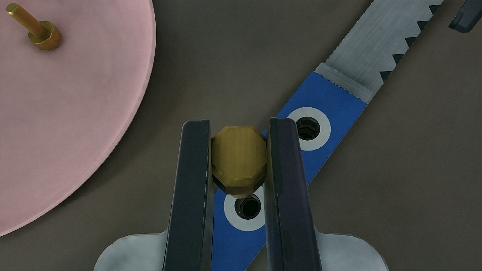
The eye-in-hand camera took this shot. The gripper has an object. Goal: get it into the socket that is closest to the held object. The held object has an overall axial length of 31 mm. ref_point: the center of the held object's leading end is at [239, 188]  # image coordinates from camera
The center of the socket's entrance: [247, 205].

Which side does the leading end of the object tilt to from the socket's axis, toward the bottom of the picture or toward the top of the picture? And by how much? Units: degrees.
8 degrees down
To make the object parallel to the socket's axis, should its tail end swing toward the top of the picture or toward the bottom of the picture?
down
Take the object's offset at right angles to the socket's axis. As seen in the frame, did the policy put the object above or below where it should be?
Above
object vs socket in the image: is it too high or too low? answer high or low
high
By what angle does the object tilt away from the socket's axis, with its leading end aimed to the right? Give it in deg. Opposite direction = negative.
-7
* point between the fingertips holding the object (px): [238, 144]
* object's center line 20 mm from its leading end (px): [239, 167]
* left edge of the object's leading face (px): [228, 187]
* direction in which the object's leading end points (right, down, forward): [0.00, 0.43, 0.90]
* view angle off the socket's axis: 7 degrees
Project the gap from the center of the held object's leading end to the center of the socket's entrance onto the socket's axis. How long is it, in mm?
Can't tell exactly from nearly end-on: roughly 32 to 46 mm. A side view would settle it.
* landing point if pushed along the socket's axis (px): [249, 198]
